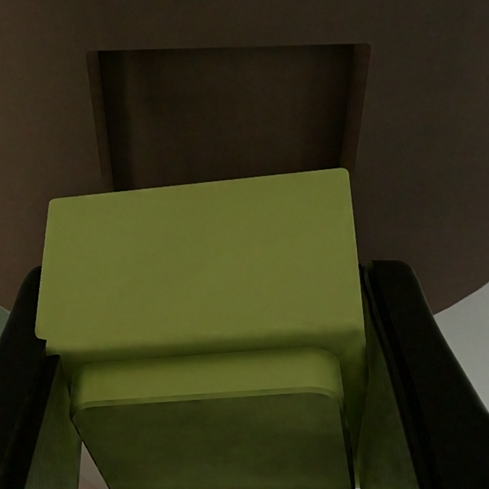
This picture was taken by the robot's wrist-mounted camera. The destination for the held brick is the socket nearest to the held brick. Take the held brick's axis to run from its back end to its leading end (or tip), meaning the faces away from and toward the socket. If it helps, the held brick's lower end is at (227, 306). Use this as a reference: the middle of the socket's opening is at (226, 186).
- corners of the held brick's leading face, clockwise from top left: (47, 197), (347, 165), (371, 392), (141, 408)
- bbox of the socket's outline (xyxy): [85, 43, 371, 294]
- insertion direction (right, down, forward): [0.04, -0.78, 0.63]
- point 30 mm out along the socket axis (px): (232, 384)
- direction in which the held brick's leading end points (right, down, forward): [0.05, -0.79, 0.61]
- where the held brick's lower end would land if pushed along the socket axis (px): (224, 189)
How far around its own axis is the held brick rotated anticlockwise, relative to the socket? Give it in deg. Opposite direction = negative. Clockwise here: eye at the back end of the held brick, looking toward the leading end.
9
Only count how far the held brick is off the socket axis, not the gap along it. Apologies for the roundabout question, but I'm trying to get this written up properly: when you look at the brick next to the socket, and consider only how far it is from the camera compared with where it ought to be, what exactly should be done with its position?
Move it closer to the camera
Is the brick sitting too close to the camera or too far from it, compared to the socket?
Too far
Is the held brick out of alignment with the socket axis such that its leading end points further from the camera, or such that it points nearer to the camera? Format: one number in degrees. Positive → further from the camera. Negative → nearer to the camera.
-1
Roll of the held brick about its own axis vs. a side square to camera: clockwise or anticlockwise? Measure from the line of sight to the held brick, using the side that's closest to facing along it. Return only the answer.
anticlockwise
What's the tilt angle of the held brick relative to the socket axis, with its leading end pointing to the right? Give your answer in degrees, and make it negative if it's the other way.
1
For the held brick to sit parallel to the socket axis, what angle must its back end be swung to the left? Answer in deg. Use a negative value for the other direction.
-1
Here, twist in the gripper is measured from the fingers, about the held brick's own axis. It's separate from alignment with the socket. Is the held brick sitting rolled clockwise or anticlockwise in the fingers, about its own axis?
anticlockwise
